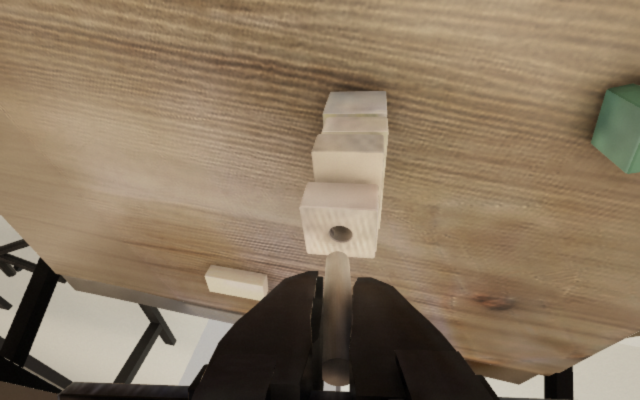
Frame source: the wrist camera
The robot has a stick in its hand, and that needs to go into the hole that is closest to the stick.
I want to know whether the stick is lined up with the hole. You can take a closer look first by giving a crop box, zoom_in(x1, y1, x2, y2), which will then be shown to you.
zoom_in(260, 210, 450, 400)
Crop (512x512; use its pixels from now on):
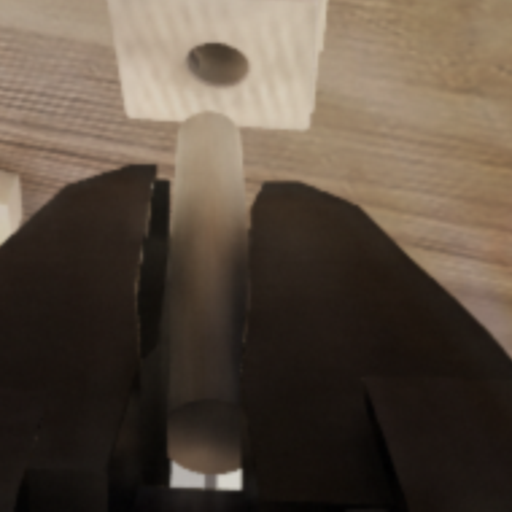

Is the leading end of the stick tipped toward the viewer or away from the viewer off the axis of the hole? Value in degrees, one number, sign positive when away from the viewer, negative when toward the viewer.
21

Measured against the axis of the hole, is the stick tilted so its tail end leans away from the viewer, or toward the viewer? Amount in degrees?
toward, 21°

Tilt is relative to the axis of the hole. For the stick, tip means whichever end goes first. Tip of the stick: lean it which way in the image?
Right

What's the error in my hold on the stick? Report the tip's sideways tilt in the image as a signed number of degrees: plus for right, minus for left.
-4°

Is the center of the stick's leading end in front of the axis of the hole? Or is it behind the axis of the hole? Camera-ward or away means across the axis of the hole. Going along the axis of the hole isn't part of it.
behind
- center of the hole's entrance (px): (216, 67)
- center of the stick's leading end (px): (208, 137)
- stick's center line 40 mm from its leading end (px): (210, 365)
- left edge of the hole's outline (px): (185, 62)
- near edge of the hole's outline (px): (219, 45)
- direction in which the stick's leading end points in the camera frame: [0.06, -0.35, 0.94]
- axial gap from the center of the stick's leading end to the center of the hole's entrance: 9.8 mm
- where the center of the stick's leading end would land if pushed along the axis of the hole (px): (215, 86)
